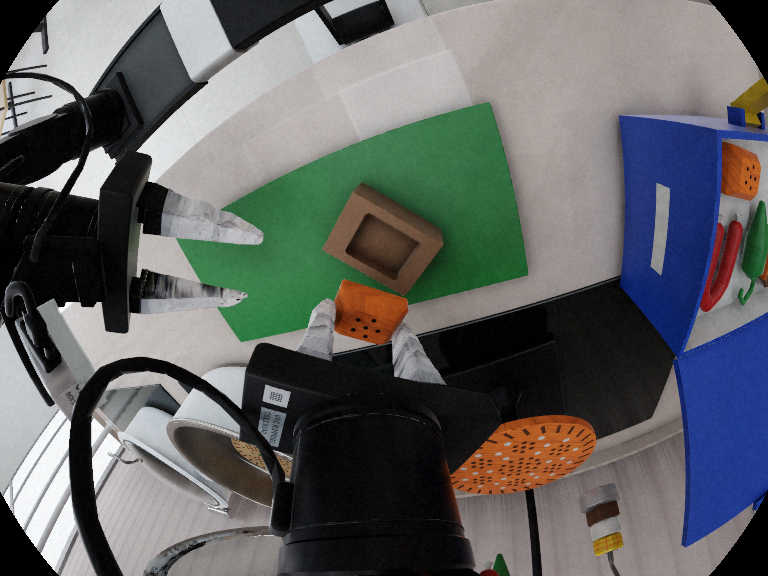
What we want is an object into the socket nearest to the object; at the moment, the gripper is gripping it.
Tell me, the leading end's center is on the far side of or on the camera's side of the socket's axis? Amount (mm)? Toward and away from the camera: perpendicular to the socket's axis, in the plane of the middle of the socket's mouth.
26.4 mm to the far side
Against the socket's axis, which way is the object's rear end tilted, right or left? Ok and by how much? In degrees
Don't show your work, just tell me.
9° right
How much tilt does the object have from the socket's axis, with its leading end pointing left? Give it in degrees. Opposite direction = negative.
9
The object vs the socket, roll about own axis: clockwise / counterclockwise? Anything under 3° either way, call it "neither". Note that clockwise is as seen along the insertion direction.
counterclockwise
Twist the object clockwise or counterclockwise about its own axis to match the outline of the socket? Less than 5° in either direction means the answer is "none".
clockwise
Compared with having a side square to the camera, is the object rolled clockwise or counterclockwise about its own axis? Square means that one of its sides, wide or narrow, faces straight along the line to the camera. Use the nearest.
clockwise
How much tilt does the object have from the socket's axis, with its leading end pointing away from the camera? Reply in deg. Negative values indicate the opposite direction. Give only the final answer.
-5
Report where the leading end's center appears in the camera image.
[367, 306]
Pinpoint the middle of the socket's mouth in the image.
[382, 248]
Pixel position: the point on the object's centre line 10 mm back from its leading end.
[366, 317]
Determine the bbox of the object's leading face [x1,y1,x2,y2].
[328, 277, 407, 331]
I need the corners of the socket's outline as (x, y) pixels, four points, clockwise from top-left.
[367, 211], [422, 244], [395, 281], [344, 252]
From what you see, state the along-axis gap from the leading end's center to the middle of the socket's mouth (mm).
37.5
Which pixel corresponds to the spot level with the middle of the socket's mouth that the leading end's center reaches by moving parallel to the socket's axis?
[375, 278]
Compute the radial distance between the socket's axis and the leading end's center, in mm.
26.5
